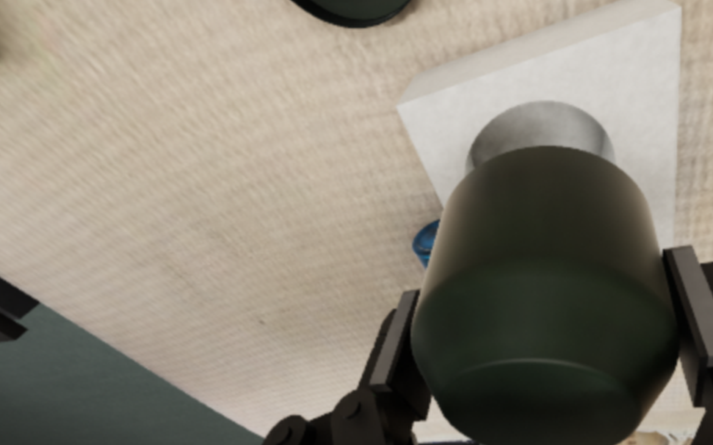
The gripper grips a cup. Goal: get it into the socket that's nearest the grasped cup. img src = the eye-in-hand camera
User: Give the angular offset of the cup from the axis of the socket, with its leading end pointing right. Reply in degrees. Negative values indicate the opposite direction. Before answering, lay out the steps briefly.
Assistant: Leading end at [542, 248]
50 mm back along its center line: [538, 362]
If it were straight, that would be at [551, 364]
The difference has a component of 12.9 px left
At about 3.71 px/mm, that's 12.9 / 3.71 = 3.5 mm
Its tail end leans asin(3.5 / 50) = 4° that way, so its leading end points right
Final answer: +4

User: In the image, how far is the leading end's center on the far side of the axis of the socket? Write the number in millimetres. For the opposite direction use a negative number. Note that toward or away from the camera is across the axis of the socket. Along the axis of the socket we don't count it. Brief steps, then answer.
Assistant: Leading end at [542, 248], socket at [538, 180]
Gap along the axis ≈ 70.2 mm
Pushed straight in, it lands at [535, 160]
Its miss has a component of 20.3 px to the near side
Scale that way ≈ 1.83 px/mm
Offset = 20.3 / 1.83 = 11.1 mm
Final answer: -11.1

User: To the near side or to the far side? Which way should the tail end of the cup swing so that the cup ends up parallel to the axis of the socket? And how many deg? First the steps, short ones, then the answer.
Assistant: Leading end at [542, 248]
50 mm back along its center line: [538, 362]
If it were straight, that would be at [551, 364]
The difference has a component of 2.4 px to the near side
At about 2.1 px/mm, that's 2.4 / 2.1 = 1.1 mm
Its tail end leans asin(1.1 / 50) = 1° that way, so its leading end points to the far side
Final answer: Far side, 1°
